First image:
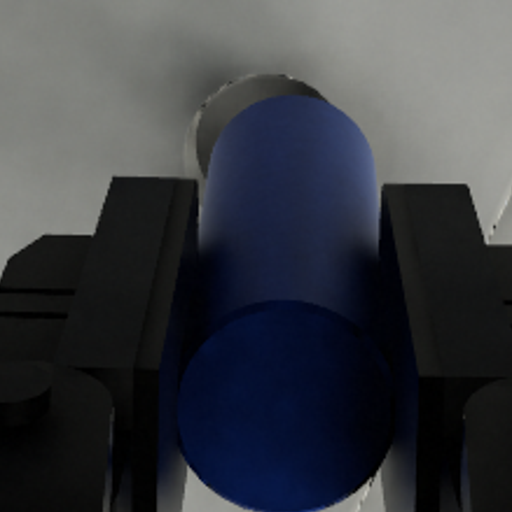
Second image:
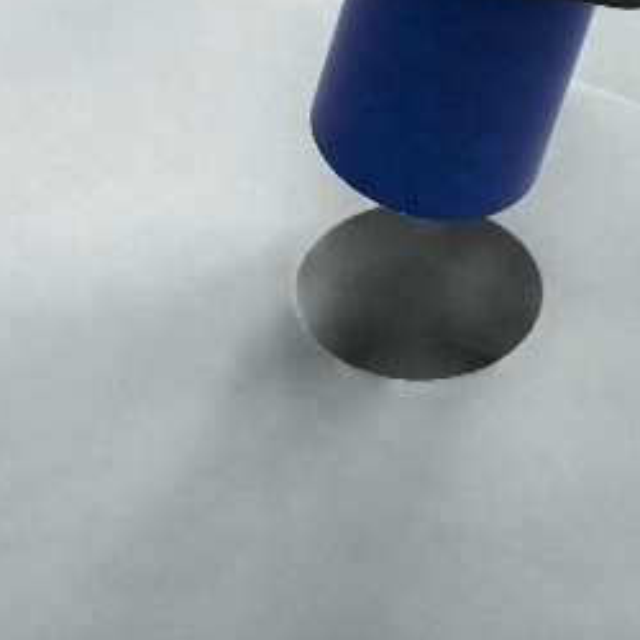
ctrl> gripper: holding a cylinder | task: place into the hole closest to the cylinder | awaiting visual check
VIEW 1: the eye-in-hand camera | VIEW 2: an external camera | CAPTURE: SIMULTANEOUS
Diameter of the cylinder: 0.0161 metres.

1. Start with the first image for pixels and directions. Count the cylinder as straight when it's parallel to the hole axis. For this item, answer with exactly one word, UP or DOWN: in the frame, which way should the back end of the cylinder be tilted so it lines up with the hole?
UP
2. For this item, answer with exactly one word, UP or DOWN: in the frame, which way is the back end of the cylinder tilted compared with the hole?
DOWN
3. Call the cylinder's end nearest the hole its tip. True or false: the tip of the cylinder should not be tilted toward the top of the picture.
True
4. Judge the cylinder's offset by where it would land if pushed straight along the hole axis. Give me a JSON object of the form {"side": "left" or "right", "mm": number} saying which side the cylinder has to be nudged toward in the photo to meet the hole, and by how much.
{"side": "left", "mm": 2.8}
